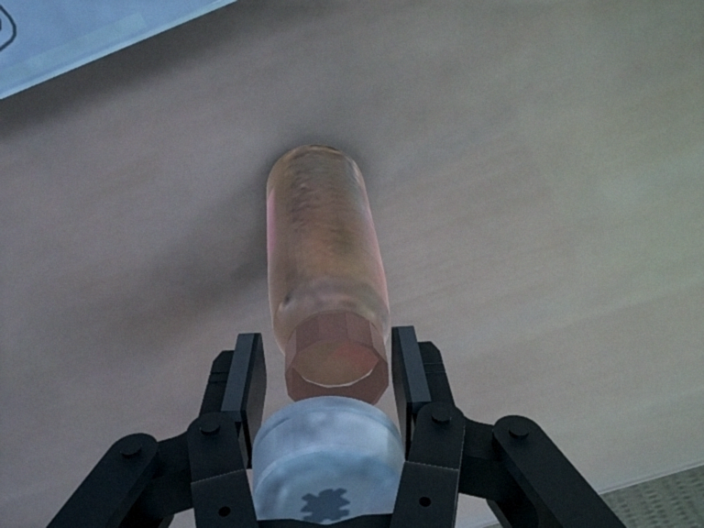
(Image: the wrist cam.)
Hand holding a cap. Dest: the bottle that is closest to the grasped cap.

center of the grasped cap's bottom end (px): x=328, y=451
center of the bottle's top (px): x=337, y=379
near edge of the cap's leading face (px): x=324, y=395
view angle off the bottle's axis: 41 degrees
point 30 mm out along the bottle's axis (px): x=341, y=449
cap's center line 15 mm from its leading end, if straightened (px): x=329, y=497
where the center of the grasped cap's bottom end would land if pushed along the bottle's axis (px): x=324, y=363
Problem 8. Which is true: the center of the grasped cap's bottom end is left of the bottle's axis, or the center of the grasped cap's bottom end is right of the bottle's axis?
left
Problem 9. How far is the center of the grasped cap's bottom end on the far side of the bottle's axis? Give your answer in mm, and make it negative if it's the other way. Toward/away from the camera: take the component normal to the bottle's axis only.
-7.4
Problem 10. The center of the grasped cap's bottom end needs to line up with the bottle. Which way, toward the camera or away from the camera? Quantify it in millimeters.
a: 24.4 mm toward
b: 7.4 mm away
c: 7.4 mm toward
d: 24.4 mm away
b
